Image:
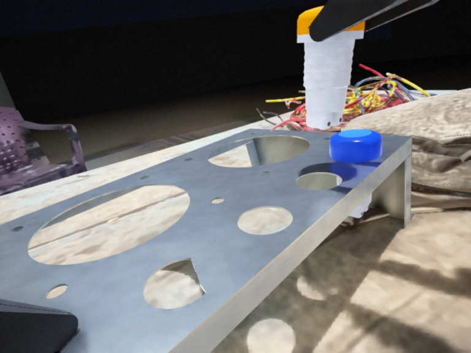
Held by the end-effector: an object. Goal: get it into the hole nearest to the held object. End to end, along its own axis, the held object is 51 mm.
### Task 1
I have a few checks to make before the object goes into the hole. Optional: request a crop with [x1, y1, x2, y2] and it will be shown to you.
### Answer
[210, 0, 460, 250]
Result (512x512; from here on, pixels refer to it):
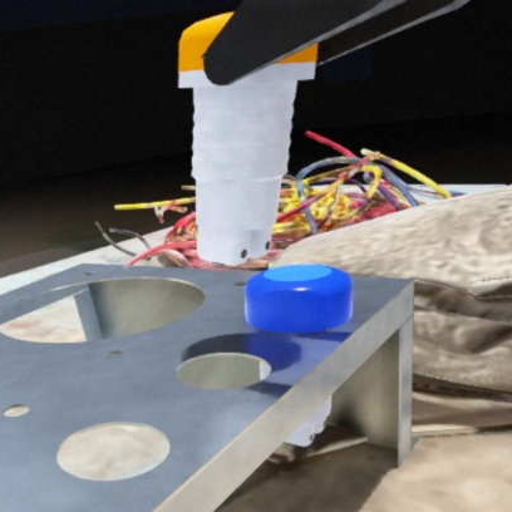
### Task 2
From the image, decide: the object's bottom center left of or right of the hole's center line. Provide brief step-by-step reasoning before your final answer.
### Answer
Bottom at x=232, y=259, hole at x=221, y=369
Gap along the axis ≈ 23.0 mm
Pushed straight in, it lands at x=236, y=349
Its miss has a component of 16.0 px right
Scale that way ≈ 4.31 px/mm
Offset = 16.0 / 4.31 = 3.7 mm
So: right
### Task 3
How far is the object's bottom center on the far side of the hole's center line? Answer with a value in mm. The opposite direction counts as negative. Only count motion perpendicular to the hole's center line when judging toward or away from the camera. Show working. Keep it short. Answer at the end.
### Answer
Bottom at x=232, y=259, hole at x=221, y=369
Gap along the axis ≈ 23.0 mm
Pushed straight in, it lands at x=236, y=349
Its miss has a component of 19.6 px away from the camera
Scale that way ≈ 1.58 px/mm
Offset = 19.6 / 1.58 = 12.4 mm
So: 12.4
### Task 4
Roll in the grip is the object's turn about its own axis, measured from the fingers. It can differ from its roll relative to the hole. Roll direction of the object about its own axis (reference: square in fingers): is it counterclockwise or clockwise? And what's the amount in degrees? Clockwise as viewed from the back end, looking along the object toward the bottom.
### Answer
clockwise, 11°
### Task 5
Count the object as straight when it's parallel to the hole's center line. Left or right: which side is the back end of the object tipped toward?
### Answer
Right
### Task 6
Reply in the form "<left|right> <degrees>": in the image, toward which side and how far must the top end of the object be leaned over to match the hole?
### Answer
left 6
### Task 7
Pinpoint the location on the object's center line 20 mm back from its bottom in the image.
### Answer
x=238, y=171
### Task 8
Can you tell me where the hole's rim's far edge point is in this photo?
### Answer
x=221, y=352
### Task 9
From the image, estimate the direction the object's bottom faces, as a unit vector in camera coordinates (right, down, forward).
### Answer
[0.06, 0.91, 0.41]
